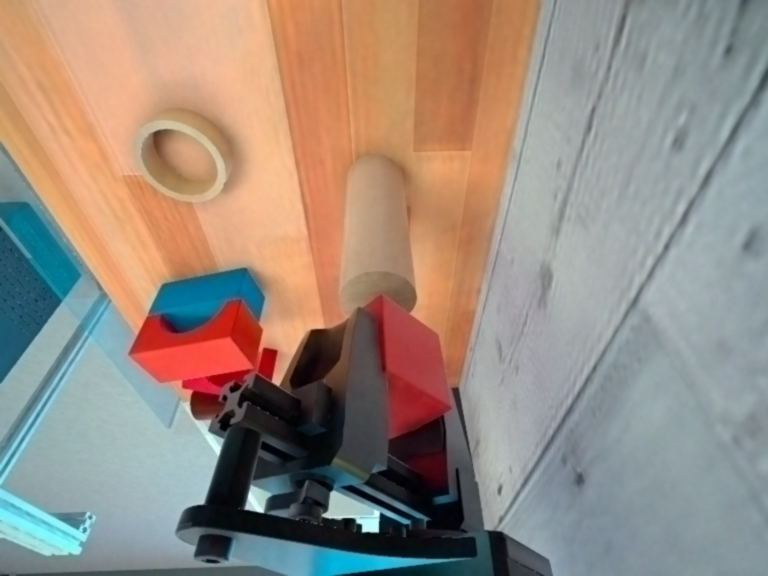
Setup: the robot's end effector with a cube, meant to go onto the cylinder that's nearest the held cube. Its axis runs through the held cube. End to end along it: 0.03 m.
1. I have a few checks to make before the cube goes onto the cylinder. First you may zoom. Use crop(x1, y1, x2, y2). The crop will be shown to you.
crop(270, 200, 480, 410)
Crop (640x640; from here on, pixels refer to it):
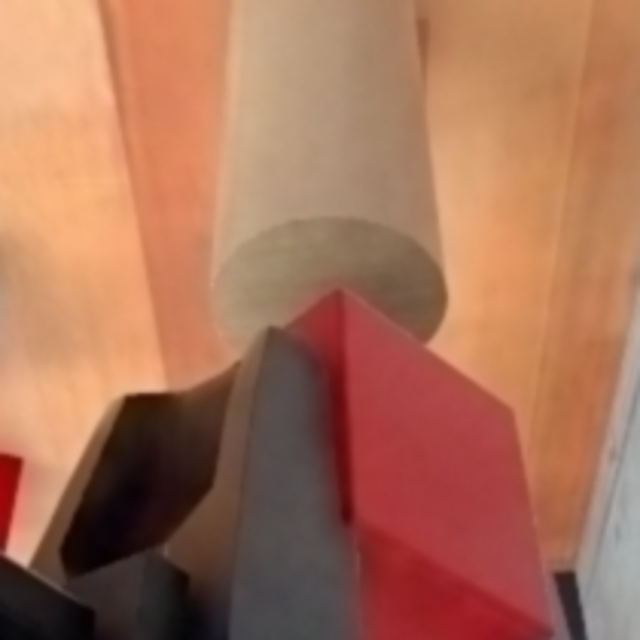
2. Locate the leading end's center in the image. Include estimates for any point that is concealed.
(337, 412)
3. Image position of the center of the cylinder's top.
(329, 304)
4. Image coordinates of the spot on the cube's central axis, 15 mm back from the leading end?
(342, 518)
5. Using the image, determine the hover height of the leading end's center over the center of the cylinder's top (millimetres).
14.0 mm
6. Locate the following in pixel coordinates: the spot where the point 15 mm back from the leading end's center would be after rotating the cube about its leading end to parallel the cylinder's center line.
(340, 521)
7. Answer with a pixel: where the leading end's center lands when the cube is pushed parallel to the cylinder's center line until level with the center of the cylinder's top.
(335, 324)
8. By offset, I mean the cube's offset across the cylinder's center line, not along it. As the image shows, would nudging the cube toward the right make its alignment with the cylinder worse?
Yes
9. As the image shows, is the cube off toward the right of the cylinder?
Yes
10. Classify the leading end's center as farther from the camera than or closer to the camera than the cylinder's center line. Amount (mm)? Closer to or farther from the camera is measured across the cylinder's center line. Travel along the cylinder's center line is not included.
farther, 3.5 mm
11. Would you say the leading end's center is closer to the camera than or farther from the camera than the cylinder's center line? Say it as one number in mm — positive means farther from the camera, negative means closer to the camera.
3.5
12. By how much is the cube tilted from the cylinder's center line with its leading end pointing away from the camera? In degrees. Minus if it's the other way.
2.0
